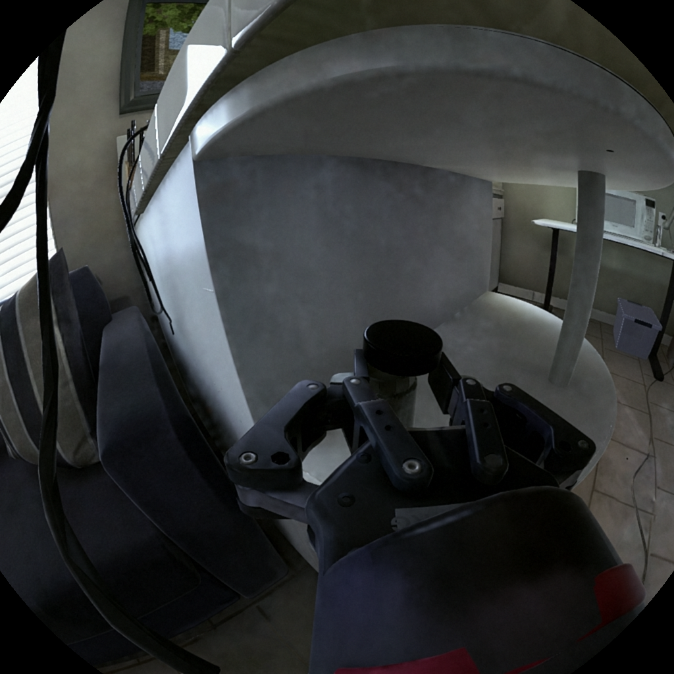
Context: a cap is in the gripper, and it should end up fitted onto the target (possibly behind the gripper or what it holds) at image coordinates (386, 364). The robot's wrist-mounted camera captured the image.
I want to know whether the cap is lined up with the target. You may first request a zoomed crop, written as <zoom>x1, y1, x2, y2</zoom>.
<zoom>360, 310, 510, 460</zoom>
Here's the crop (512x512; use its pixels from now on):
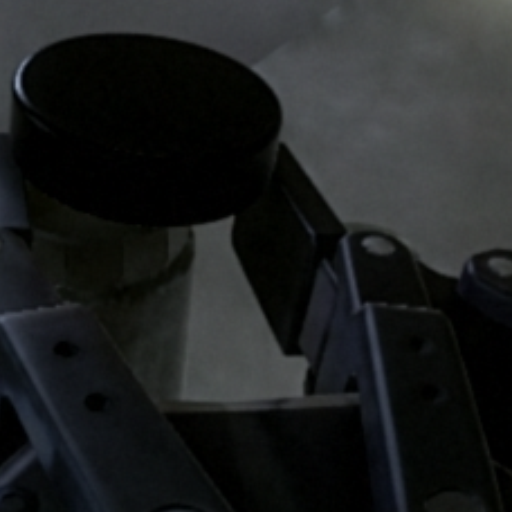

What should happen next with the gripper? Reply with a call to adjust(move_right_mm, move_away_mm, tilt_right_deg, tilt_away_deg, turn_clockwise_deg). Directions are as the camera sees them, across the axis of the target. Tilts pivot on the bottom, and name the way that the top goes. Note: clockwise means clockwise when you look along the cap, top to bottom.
adjust(-8.9, 19.0, -6, 0, 0)
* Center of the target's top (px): [91, 187]
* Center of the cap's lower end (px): [140, 150]
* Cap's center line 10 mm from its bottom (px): [148, 98]
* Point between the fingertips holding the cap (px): [127, 186]
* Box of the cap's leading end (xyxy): [8, 87, 271, 229]
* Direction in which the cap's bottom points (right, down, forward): [-0.02, 0.88, 0.47]
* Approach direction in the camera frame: [0.09, 0.89, 0.45]
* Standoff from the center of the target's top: 20 mm
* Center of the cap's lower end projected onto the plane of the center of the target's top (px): [138, 244]
